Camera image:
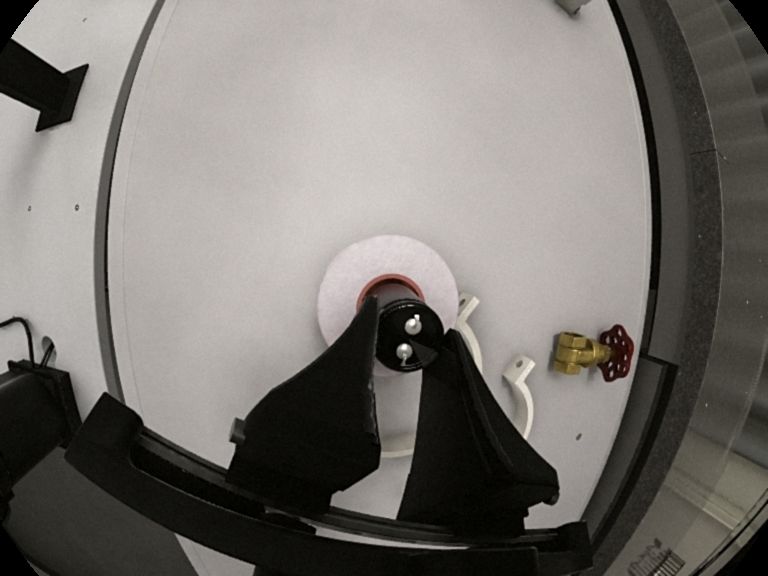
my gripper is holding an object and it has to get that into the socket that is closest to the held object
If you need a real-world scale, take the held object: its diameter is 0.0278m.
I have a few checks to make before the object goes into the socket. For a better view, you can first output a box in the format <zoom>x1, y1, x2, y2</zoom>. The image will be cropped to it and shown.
<zoom>330, 240, 450, 360</zoom>
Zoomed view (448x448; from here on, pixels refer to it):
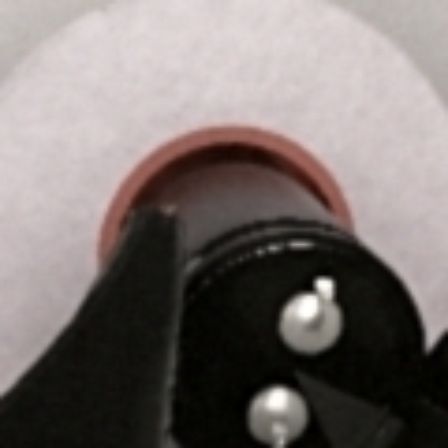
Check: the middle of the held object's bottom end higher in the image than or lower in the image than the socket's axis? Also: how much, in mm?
lower, 0.1 mm
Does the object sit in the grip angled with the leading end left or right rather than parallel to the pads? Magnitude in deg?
left, 0.4°
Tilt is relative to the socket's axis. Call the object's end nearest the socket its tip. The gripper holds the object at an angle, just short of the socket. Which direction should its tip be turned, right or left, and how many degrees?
Left, 3.7 degrees
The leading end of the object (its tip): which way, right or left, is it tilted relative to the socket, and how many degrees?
Right, 3.7°
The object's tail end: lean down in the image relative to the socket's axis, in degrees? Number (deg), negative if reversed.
+3.3
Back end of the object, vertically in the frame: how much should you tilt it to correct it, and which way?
3.3°, up
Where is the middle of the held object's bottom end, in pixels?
(231, 263)
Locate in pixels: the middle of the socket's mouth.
(229, 257)
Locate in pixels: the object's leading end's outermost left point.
(128, 265)
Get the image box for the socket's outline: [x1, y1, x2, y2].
[114, 142, 340, 368]
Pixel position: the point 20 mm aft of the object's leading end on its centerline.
(255, 304)
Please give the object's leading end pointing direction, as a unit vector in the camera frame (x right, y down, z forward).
[-0.12, -0.17, 0.98]
